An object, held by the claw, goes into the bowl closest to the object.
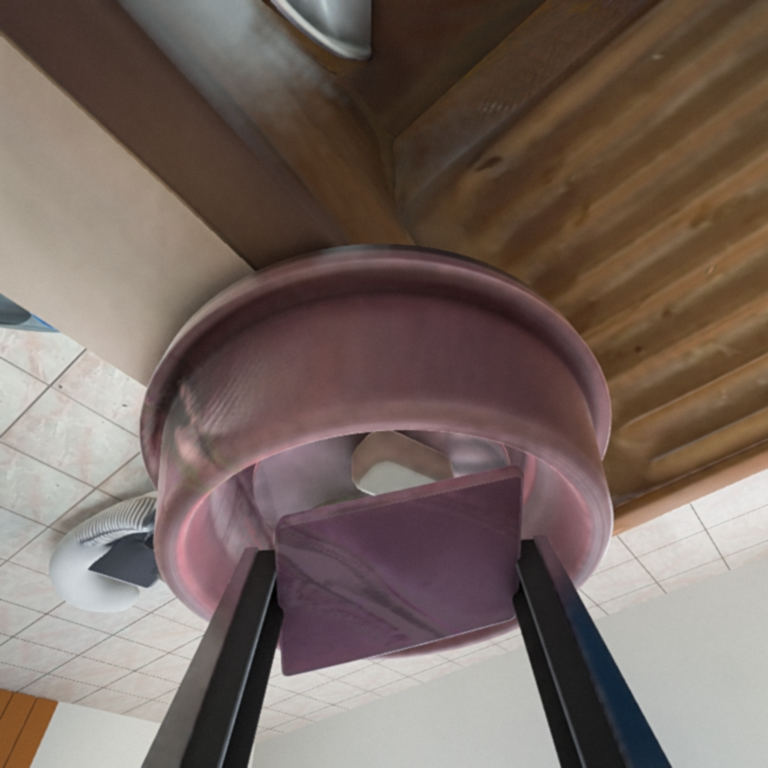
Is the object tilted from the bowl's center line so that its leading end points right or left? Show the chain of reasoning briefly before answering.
Leading end at [391, 570]
10 mm back along its center line: [391, 597]
If it were straight, that would be at [393, 601]
The difference has a component of 1.5 px left
At about 3.23 px/mm, that's 1.5 / 3.23 = 0.5 mm
Its rear end leans asin(0.5 / 10) = 3° that way, so its leading end points right
=> right
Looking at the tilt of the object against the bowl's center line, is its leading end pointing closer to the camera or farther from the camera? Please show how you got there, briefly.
If it were straight, the object would be seen about 61° from end-on
It's seen about 50° from end-on
Its rear end leans 61 - 50 = 11° closer to the camera, so its leading end points farther from the camera
=> farther
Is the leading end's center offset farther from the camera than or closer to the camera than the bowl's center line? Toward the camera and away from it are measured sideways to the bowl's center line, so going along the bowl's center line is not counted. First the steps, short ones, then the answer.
Leading end at [391, 570], bowl at [389, 574]
Gap along the axis ≈ 10.1 mm
Pushed straight in, it lands at [388, 543]
Its miss has a component of 30.6 px closer to the camera
Scale that way ≈ 1.51 px/mm
Offset = 30.6 / 1.51 = 20.3 mm
=> closer
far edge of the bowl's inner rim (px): [396, 655]
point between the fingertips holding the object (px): [395, 543]
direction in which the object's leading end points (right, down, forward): [-0.01, -0.45, 0.89]
